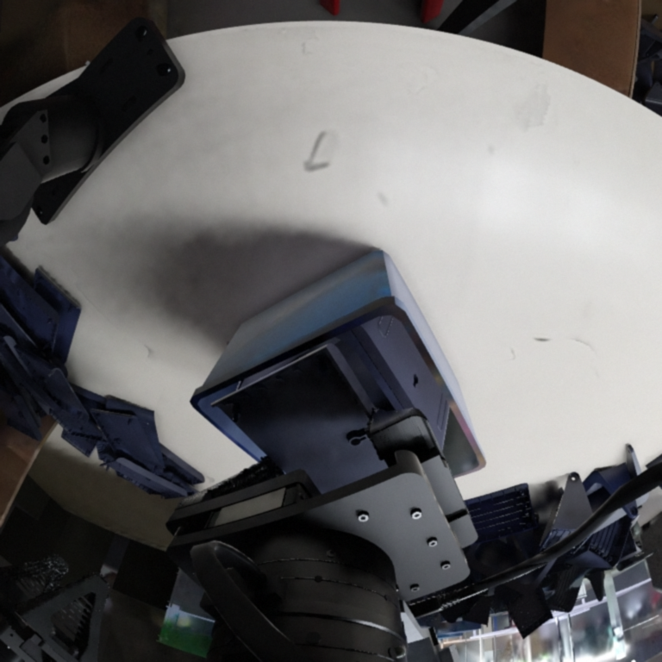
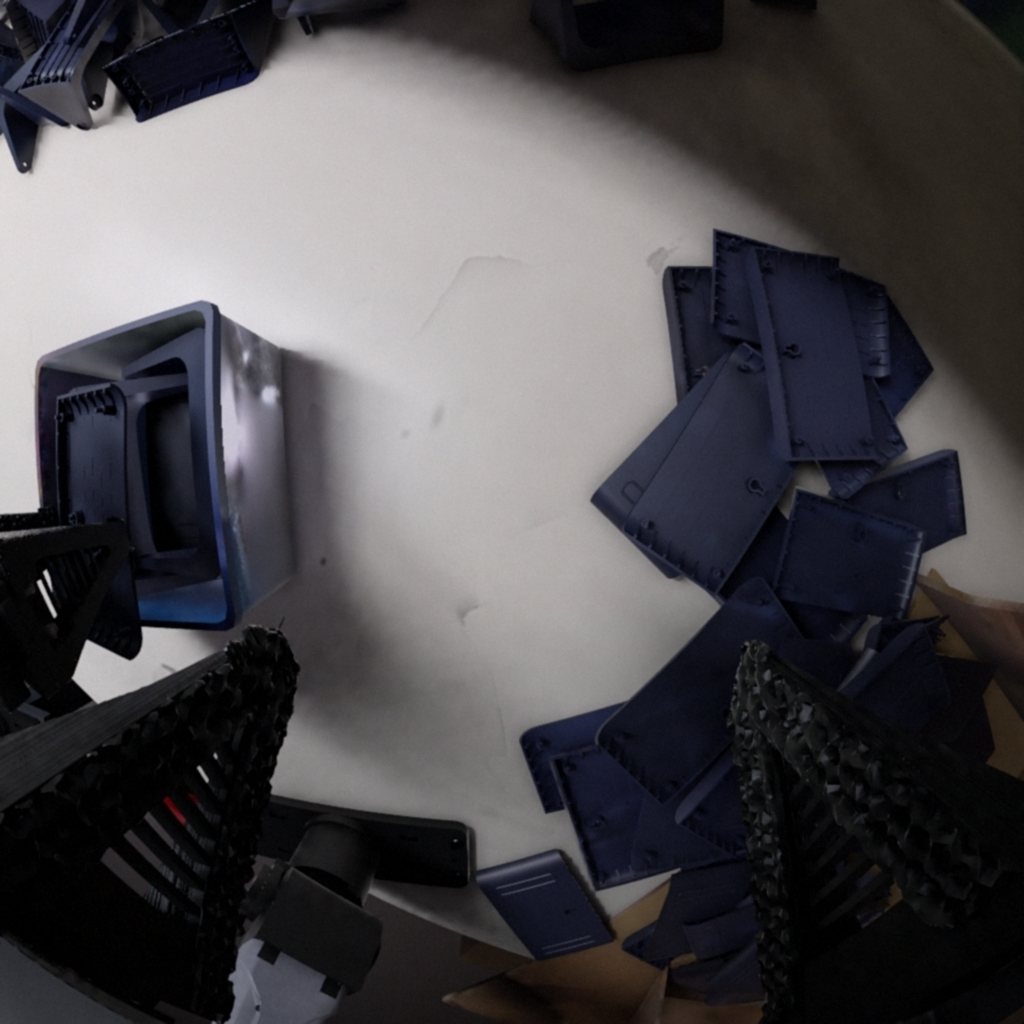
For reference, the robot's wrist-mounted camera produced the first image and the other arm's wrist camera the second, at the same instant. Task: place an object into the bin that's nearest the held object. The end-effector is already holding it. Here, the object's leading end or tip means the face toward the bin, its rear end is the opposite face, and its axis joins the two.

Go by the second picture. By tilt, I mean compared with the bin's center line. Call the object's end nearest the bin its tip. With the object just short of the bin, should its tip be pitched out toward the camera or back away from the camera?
Back away from the camera
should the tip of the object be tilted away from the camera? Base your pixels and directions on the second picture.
yes
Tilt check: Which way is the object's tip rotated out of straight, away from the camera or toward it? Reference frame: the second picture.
The tip is rotated 14° toward the camera.
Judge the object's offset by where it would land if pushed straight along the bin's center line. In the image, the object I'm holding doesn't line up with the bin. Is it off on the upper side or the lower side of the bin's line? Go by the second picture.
lower
